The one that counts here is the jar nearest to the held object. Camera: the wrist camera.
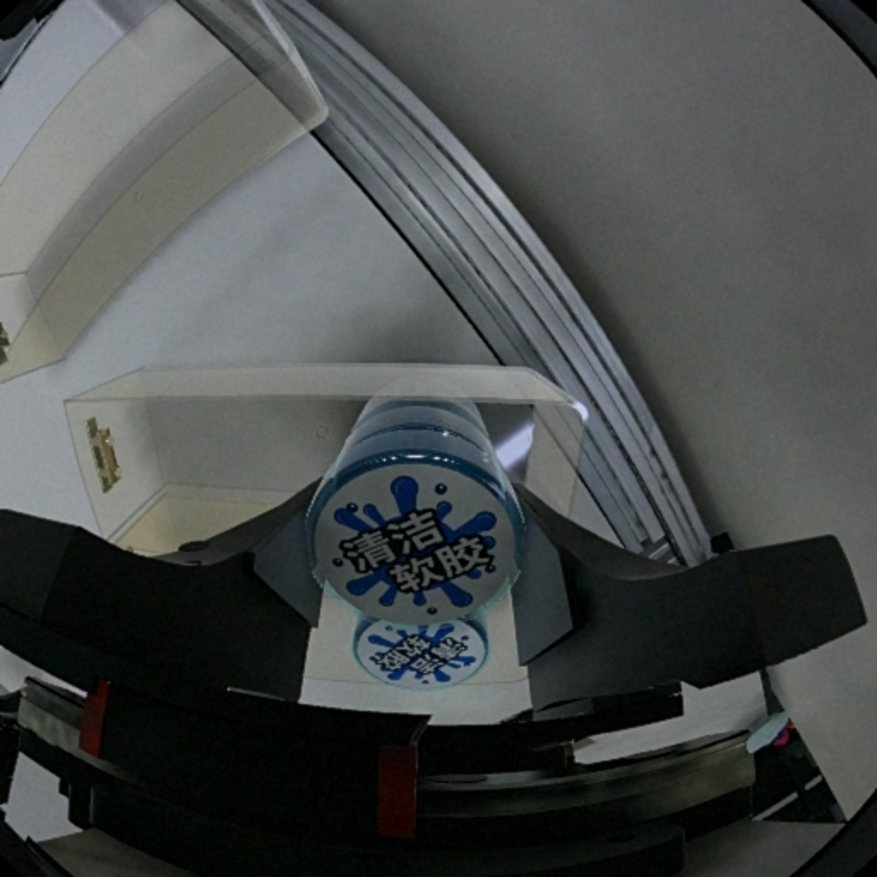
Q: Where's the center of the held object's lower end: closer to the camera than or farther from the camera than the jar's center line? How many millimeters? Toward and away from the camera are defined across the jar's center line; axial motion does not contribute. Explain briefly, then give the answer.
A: Leading end at [415, 526], jar at [416, 510]
Gap along the axis ≈ 14.5 mm
Pushed straight on, it lands at [417, 503]
Its miss has a component of 7.6 px closer to the camera
Scale that way ≈ 2.44 px/mm
Offset = 7.6 / 2.44 = 3.1 mm
Answer: closer, 3.1 mm
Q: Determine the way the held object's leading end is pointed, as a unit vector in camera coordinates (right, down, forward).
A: [-0.02, -0.35, 0.94]
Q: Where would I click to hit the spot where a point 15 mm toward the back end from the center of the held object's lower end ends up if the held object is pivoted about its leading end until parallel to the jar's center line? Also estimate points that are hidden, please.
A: [414, 554]
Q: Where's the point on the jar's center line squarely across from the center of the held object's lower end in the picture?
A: [414, 534]
